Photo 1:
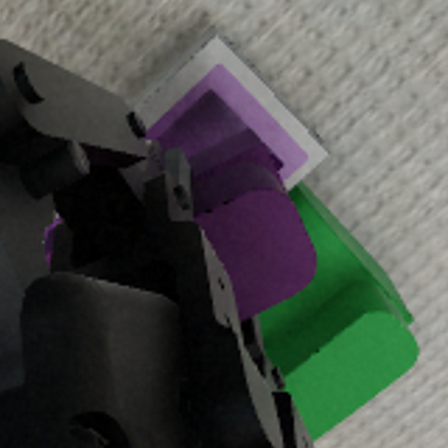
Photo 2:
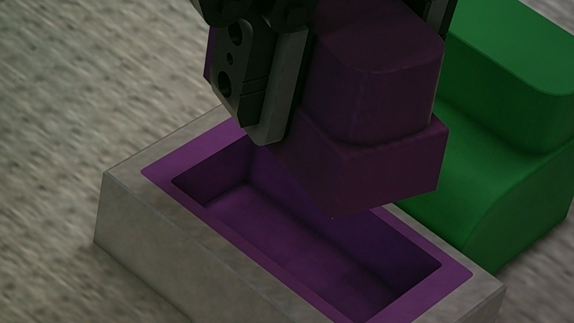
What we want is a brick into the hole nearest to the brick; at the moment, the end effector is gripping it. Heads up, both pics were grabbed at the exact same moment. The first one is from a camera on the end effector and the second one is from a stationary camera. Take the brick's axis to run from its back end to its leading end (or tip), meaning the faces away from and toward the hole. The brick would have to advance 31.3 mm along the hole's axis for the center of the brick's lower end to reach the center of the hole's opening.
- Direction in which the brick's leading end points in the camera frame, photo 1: [-0.07, -0.34, 0.94]
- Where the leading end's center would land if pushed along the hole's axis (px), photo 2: x=295, y=221
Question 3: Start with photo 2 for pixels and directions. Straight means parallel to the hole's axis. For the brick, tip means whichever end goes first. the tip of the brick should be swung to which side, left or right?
left
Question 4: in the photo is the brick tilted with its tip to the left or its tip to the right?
right
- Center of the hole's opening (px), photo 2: x=305, y=222
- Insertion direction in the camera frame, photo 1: [0.01, -0.38, 0.93]
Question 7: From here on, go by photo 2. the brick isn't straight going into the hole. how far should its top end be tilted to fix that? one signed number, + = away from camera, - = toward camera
-4°
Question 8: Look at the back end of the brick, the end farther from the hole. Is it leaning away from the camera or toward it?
Away
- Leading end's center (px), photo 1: x=172, y=226
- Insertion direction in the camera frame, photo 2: [-0.17, 0.73, 0.66]
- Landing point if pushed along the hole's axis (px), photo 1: x=173, y=189
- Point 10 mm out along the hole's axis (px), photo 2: x=312, y=194
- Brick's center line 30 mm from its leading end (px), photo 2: x=333, y=30
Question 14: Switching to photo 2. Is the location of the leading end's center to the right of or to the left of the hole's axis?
Left
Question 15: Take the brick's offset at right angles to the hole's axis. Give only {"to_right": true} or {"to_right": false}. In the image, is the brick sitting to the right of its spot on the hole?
{"to_right": false}
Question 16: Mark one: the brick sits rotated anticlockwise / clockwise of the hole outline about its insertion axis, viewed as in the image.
clockwise
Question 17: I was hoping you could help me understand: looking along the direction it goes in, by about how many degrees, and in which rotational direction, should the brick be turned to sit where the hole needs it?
17° counterclockwise
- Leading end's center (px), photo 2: x=316, y=130
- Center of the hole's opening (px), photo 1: x=172, y=197
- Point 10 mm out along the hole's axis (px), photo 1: x=172, y=208
